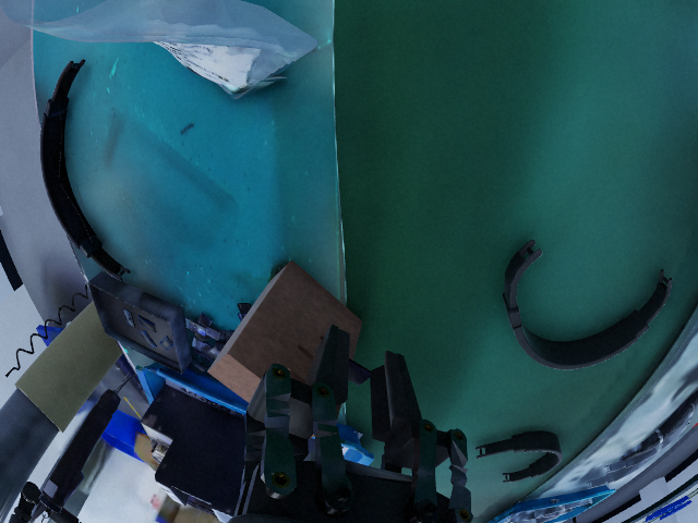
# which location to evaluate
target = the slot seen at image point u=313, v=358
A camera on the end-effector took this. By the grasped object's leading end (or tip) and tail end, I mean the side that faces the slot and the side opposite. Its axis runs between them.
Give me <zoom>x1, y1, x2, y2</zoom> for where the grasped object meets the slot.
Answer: <zoom>240, 310, 370, 440</zoom>
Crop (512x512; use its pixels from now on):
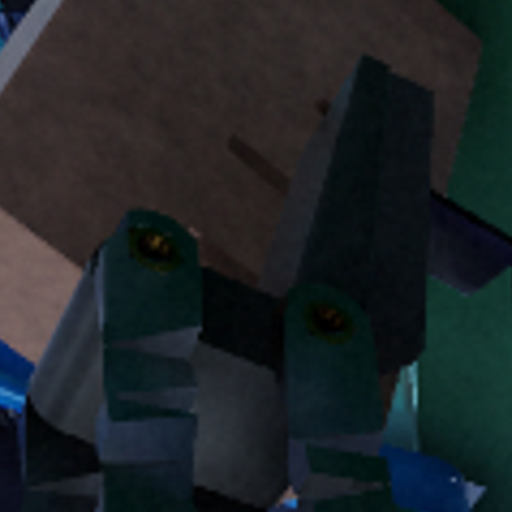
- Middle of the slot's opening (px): [290, 189]
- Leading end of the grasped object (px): [402, 257]
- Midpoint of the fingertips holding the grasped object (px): [474, 177]
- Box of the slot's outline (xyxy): [227, 134, 352, 237]
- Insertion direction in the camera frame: [-0.67, 0.57, 0.47]
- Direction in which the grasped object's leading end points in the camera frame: [-0.59, 0.68, 0.43]
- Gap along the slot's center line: 19.7 mm
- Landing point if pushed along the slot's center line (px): [327, 296]

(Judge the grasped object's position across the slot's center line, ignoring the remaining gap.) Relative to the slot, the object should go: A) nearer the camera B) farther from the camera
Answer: B

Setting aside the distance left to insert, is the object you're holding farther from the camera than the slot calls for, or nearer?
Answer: Nearer

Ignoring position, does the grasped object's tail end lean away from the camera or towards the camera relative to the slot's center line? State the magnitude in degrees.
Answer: 0°

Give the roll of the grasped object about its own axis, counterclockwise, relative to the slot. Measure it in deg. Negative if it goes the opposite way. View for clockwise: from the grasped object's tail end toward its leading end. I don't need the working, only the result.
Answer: 1

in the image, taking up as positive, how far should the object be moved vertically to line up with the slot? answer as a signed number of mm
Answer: +19.9 mm
